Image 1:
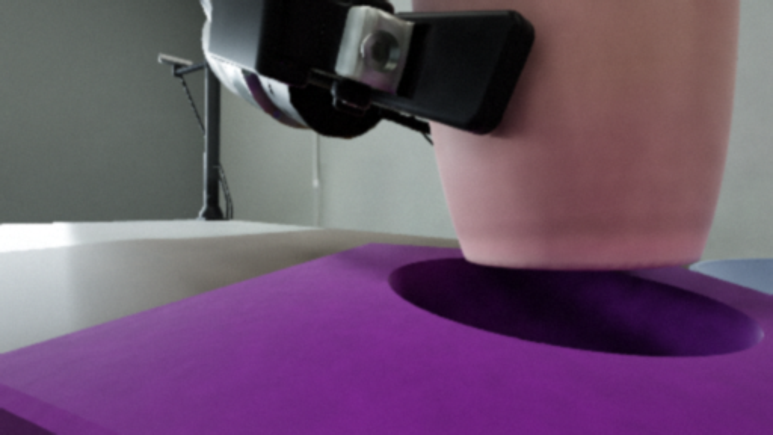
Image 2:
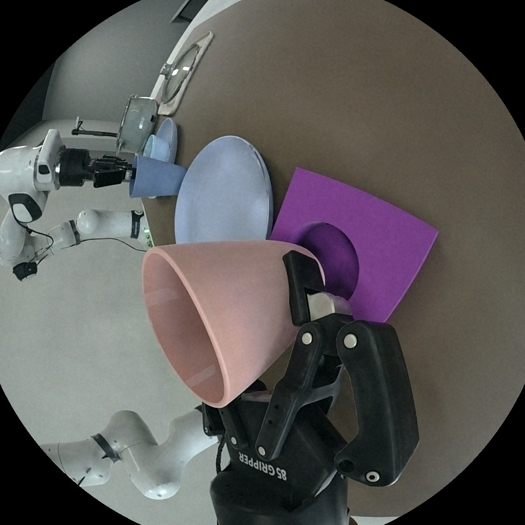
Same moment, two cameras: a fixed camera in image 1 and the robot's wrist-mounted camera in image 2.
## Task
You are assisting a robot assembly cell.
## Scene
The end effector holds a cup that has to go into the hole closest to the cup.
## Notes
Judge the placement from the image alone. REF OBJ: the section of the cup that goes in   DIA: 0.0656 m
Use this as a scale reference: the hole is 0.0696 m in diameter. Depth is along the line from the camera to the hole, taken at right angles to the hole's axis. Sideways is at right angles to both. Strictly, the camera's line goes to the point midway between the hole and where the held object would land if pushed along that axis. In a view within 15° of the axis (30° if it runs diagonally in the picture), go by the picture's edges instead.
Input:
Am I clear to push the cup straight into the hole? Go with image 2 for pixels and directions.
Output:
Not yet. Tilt the cup's rear end 6.7 degrees up in the image, pivoting on its leading end. Move the cup 3.8 mm up in the image and 17.7 mm toward the camera. Then slide it straight in.
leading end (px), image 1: (563, 258)
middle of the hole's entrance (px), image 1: (530, 283)
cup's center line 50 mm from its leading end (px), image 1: (548, 85)
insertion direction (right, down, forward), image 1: [-0.02, 1.00, 0.04]
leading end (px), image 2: (294, 278)
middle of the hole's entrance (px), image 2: (314, 268)
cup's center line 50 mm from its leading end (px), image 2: (250, 299)
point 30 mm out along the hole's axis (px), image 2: (291, 273)
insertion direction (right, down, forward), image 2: [0.69, -0.09, 0.72]
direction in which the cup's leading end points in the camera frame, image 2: [0.65, -0.19, 0.74]
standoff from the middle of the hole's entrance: 4.3 mm
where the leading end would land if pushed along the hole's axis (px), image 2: (297, 277)
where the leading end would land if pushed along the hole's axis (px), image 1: (562, 273)
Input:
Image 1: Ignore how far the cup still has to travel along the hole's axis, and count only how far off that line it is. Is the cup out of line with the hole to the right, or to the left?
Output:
right
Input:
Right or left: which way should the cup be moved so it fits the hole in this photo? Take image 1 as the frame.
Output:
left
